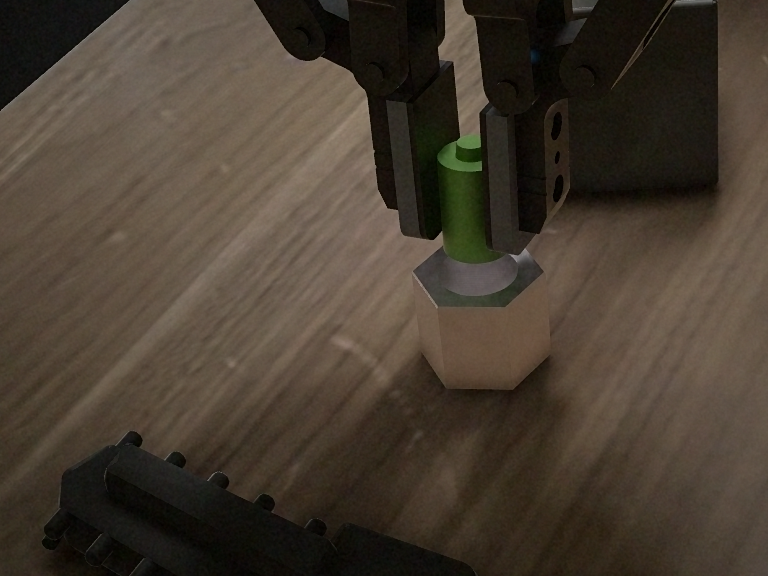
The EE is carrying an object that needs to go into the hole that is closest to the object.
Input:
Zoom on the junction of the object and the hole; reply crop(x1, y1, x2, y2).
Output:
crop(350, 120, 610, 380)
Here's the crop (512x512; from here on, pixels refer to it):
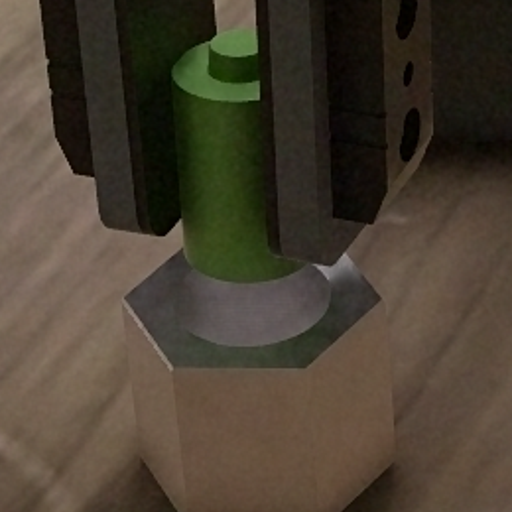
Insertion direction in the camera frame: [0.11, 0.79, 0.60]
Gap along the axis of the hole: 4 mm
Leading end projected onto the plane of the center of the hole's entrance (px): [253, 275]
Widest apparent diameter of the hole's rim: 158 px
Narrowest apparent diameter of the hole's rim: 94 px
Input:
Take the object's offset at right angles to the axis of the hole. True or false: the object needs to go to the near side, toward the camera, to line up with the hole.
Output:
True
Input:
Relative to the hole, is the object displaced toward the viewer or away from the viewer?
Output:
Away from the viewer
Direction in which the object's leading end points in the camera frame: [0.07, 0.85, 0.52]
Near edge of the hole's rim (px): [256, 346]
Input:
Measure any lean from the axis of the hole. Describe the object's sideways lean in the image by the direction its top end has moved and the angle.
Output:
Right, 1.9°
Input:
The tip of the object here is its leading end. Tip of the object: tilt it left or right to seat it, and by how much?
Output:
Right by 1.9°
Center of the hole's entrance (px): [252, 298]
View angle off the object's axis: 59.5°
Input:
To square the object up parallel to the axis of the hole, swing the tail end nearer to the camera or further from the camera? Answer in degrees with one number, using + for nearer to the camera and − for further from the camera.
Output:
5.5
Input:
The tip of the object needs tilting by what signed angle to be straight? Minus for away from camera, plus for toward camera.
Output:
-5.5°
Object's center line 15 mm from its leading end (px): [245, 139]
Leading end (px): [251, 249]
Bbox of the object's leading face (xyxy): [184, 215, 318, 283]
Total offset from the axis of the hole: 5 mm
